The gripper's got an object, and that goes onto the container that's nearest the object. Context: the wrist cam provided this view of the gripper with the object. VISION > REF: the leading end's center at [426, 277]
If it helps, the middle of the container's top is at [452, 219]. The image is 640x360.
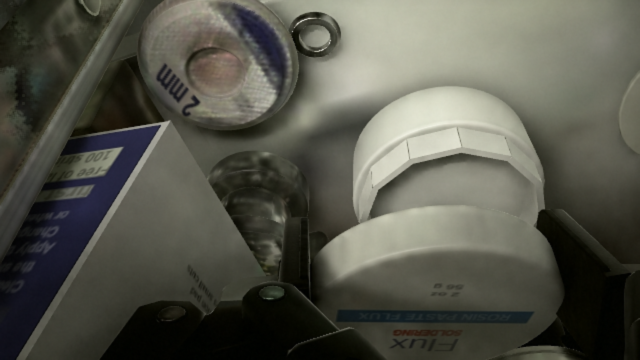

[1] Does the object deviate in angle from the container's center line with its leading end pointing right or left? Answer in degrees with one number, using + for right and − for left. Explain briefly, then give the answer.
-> Leading end at [426, 277]
10 mm back along its center line: [432, 311]
If it were straight, that would be at [431, 308]
The difference has a component of 0.4 px right
At about 4.03 px/mm, that's 0.4 / 4.03 = 0.1 mm
Its back end leans asin(0.1 / 10) = 1° that way, so its leading end points left
Answer: -1
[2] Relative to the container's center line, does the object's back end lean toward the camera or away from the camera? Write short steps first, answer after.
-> If it were straight, the object would be seen about 51° from end-on
It's seen about 60° from end-on
Its back end leans 60 - 51 = 9° away from the camera, so its leading end points toward the camera
Answer: away
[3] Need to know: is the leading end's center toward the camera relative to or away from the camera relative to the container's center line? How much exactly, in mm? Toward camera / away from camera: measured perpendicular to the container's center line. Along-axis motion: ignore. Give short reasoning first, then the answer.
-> Leading end at [426, 277], container at [452, 219]
Gap along the axis ≈ 31.1 mm
Pushed straight on, it lands at [413, 196]
Its miss has a component of 29.5 px toward the camera
Scale that way ≈ 2.31 px/mm
Offset = 29.5 / 2.31 = 12.8 mm
Answer: 12.8 mm toward
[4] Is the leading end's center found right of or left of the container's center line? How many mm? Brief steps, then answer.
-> Leading end at [426, 277], container at [452, 219]
Gap along the axis ≈ 31.1 mm
Pushed straight on, it lands at [413, 196]
Its miss has a component of 33.5 px left
Scale that way ≈ 3.31 px/mm
Offset = 33.5 / 3.31 = 10.1 mm
Answer: 10.1 mm left
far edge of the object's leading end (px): [438, 330]
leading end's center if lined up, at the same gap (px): [469, 300]
